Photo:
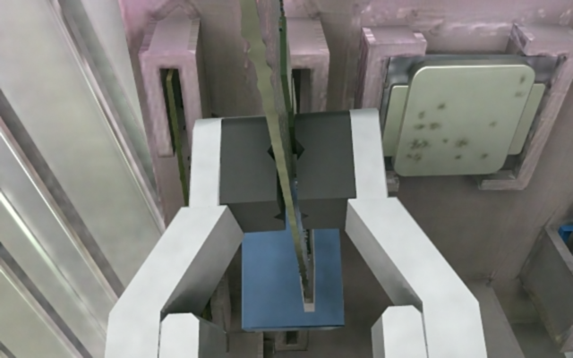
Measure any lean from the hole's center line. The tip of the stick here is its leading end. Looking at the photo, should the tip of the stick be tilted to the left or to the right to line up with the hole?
To the left.

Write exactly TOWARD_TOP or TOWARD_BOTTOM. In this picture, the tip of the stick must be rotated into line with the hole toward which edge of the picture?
TOWARD_TOP
